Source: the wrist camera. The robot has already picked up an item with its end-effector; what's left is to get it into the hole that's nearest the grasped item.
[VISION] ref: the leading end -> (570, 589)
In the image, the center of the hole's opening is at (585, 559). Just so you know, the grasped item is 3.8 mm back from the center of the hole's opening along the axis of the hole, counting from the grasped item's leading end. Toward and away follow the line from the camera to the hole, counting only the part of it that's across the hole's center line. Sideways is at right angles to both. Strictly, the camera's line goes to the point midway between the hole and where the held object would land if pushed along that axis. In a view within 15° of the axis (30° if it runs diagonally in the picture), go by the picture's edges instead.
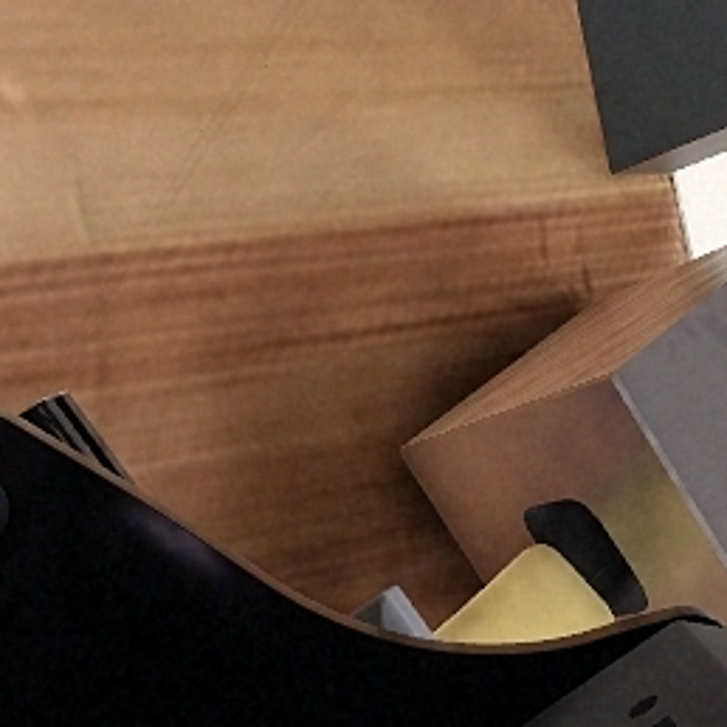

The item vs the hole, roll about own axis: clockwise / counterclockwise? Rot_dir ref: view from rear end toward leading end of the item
counterclockwise
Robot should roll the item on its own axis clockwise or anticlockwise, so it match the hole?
clockwise
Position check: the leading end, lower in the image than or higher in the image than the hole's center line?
lower
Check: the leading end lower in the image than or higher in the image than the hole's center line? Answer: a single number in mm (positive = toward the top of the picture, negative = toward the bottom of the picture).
-1.5
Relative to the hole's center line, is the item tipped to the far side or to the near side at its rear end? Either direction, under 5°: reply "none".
none
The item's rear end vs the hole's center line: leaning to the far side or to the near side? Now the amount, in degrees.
far side, 1.4°
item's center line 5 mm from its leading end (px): (543, 614)
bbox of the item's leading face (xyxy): [522, 538, 621, 638]
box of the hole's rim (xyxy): [523, 499, 646, 617]
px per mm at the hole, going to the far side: 4.4
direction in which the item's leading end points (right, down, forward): [0.67, -0.56, 0.48]
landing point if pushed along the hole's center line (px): (591, 571)
